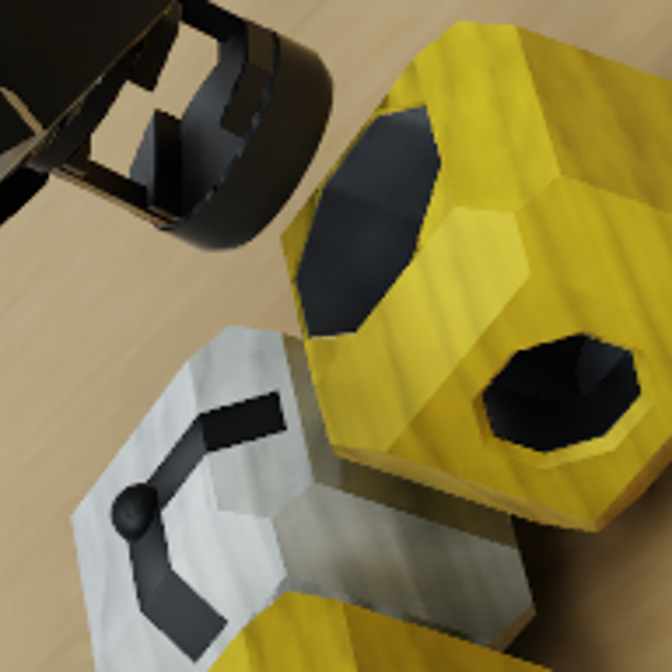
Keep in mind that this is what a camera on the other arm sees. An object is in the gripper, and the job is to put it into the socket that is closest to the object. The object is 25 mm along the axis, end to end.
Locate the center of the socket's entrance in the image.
(364, 221)
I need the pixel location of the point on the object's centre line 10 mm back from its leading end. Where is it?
(165, 106)
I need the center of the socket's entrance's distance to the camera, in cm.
34.7 cm
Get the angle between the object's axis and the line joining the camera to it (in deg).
71 deg
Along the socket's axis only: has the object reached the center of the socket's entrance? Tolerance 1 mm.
No
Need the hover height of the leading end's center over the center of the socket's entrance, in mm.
6 mm
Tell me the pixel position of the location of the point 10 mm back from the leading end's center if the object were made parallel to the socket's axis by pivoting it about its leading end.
(163, 121)
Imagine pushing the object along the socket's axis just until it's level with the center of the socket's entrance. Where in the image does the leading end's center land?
(342, 183)
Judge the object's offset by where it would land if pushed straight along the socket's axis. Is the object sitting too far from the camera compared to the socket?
Yes
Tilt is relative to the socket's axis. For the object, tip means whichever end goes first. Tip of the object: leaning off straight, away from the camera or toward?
Toward
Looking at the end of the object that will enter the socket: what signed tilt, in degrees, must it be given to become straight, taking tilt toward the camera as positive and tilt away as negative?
-6°
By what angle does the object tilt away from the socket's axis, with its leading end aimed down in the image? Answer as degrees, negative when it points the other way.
7
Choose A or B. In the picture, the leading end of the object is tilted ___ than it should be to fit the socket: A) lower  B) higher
A
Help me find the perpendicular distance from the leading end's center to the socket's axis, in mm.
6 mm
